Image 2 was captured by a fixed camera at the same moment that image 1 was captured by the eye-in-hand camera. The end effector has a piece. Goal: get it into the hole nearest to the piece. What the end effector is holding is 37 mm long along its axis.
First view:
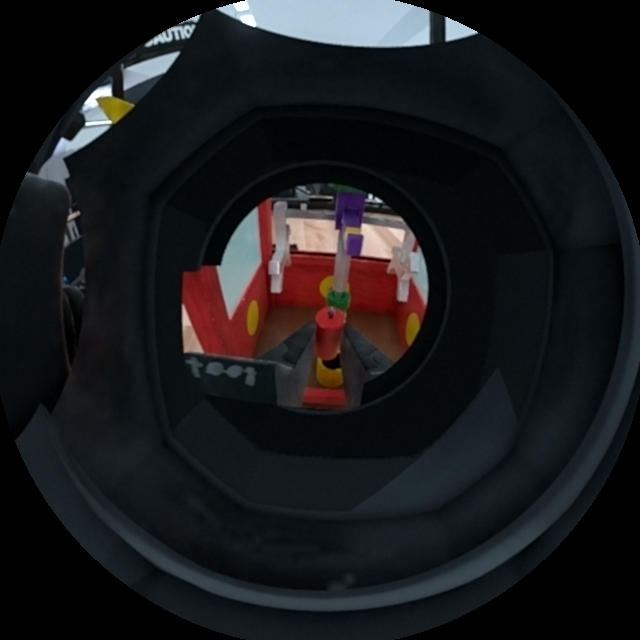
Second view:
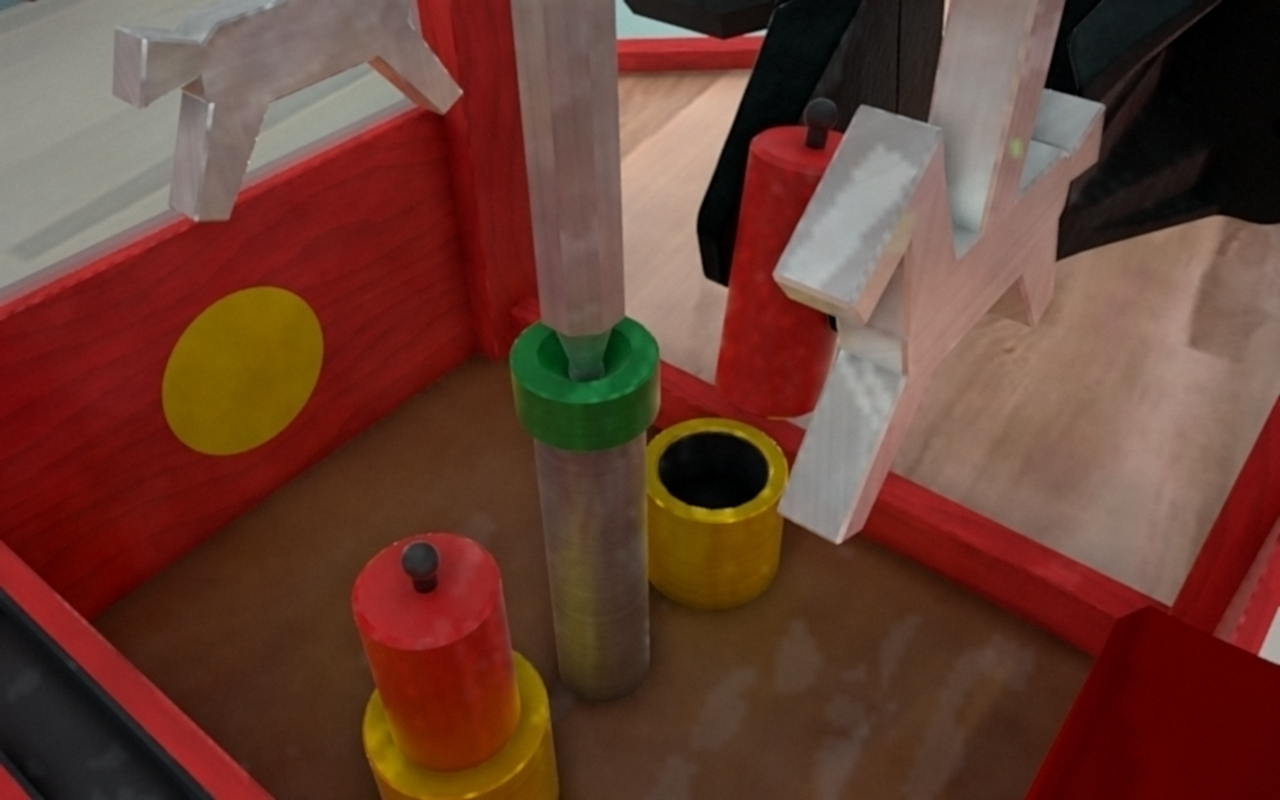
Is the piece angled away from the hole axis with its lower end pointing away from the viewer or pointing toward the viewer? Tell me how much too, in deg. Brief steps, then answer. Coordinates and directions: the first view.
If it were straight, the piece would be seen about 40° from end-on
It's seen about 30° from end-on
Its top leans 40 - 30 = 10° toward the viewer, so its lower end points away from the viewer
So: 10 degrees away
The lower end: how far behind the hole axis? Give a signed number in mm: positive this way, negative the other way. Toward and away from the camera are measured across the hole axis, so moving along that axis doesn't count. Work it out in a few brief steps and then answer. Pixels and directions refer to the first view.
The first view: lower end at [326, 350], hole at [333, 360]
The second view: lower end at [768, 391], hole at [713, 466]
Let g be the gap along the axis, d the offset away from the first view's camera, and s the offset to the right in the first view
s ≈ -5.1 mm
In the first view it looks 5.2 mm out along the axis: 0.62 g + 0.79 d + 0.02 s = 5.2
In the second view it looks 9.8 mm out along the axis: 0.71 g - 0.55 d + 0.44 s = 9.8
Solving: g = 13.8 mm, d = -4.1 mm
So: -4.1
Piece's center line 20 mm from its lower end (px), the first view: [328, 331]
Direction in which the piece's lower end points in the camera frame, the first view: [-0.04, 0.61, 0.79]
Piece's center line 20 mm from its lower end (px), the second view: [796, 246]
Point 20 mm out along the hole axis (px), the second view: [718, 350]
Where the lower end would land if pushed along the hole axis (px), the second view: [762, 468]
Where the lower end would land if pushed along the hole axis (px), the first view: [324, 364]
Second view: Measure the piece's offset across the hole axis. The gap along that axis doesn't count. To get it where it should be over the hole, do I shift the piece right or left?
left
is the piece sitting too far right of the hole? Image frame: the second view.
yes
